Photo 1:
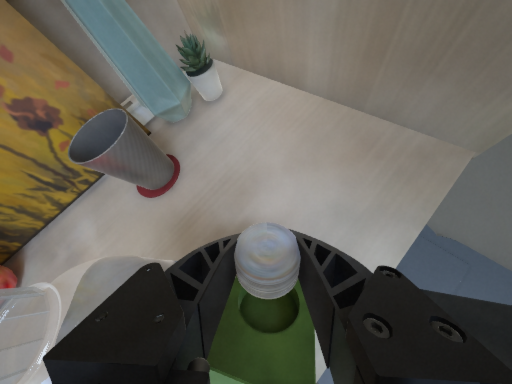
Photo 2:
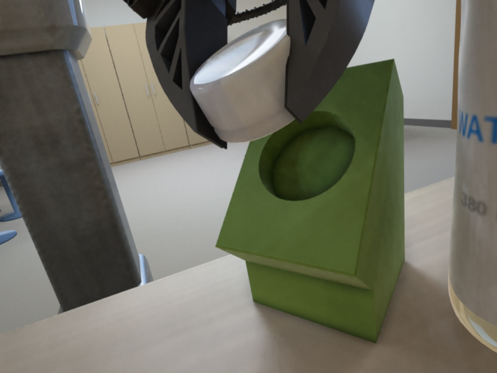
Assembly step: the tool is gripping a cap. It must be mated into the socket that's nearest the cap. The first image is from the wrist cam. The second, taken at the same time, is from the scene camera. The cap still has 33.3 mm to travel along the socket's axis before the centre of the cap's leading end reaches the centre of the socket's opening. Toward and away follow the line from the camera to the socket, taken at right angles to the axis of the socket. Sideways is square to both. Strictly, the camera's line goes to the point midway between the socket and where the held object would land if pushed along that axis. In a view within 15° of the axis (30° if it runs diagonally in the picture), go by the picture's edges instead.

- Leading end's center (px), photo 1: (267, 264)
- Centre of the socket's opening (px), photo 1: (268, 298)
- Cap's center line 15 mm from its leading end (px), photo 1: (267, 252)
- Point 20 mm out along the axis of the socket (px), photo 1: (268, 278)
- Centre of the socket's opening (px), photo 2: (302, 153)
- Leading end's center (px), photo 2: (266, 105)
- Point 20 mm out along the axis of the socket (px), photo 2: (282, 127)
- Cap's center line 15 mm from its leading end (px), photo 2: (246, 67)
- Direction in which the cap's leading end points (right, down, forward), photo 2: [0.48, 0.67, 0.57]
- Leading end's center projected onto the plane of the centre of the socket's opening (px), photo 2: (303, 152)
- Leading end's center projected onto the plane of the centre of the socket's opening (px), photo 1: (267, 299)
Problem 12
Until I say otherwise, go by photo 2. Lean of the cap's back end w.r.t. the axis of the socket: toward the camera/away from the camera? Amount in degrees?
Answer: 15° away
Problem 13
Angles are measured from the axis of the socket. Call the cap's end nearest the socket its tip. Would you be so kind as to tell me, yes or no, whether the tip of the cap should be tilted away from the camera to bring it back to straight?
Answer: Yes
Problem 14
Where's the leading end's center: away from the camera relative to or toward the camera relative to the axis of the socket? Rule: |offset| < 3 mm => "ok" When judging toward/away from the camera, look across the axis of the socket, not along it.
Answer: ok
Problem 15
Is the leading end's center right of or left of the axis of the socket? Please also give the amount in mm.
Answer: 0.7 mm right
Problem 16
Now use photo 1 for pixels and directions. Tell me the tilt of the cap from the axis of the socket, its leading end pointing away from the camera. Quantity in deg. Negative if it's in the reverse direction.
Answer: +17
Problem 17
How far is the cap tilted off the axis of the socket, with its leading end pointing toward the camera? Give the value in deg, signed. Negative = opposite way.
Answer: -17
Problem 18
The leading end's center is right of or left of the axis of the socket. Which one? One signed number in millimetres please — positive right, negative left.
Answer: -0.5
